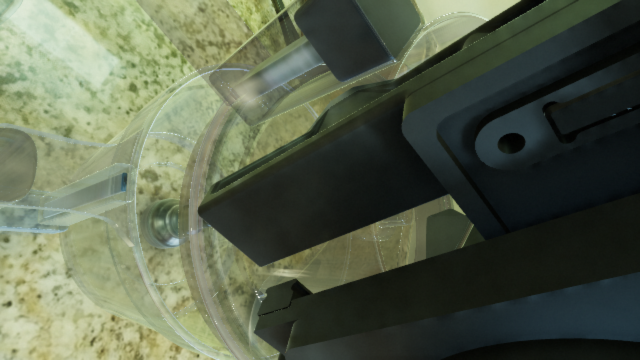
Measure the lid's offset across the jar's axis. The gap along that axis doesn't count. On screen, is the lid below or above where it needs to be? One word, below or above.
below

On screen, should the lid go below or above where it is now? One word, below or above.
above

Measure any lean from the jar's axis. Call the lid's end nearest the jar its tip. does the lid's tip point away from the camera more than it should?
yes

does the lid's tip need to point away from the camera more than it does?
no

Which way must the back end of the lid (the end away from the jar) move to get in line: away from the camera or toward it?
Away from the camera
